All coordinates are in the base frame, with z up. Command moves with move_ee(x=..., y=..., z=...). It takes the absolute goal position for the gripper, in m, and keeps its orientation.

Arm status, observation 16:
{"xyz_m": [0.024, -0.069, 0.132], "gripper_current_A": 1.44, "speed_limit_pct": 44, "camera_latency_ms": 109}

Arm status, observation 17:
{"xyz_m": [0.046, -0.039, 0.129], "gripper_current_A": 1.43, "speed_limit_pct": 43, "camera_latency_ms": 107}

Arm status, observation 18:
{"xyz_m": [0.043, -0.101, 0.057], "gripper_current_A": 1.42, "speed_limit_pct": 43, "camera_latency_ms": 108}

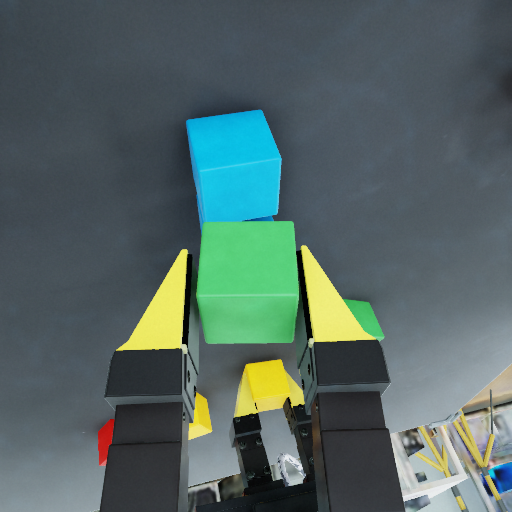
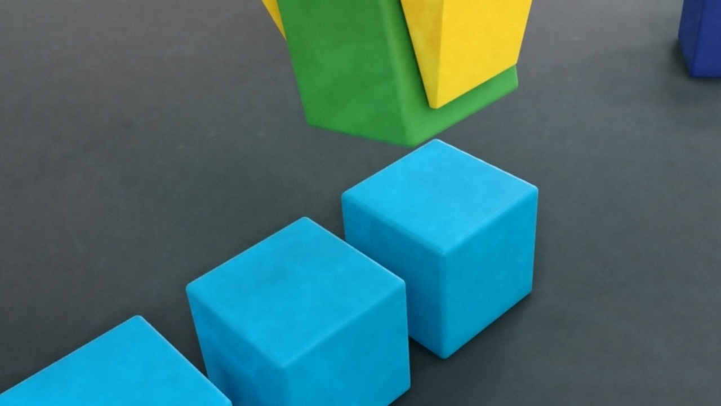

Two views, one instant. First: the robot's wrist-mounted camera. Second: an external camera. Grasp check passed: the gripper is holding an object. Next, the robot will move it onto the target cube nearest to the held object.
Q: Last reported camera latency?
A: 108 ms
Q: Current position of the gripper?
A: [0.043, -0.101, 0.057]
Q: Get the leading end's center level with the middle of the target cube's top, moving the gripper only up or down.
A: move_ee(x=0.043, y=-0.101, z=0.036)
